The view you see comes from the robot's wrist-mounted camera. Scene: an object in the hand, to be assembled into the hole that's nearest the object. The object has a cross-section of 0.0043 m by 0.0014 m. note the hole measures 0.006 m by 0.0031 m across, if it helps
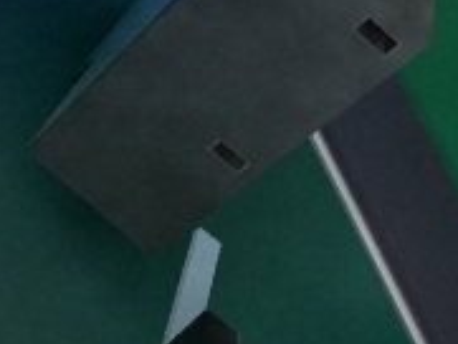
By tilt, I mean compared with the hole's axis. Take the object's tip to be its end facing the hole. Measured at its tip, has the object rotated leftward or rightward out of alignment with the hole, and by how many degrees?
Leftward, 5°
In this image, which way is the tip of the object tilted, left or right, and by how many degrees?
Left, 5 degrees
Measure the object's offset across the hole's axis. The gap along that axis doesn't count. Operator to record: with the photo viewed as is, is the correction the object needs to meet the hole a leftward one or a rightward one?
Leftward
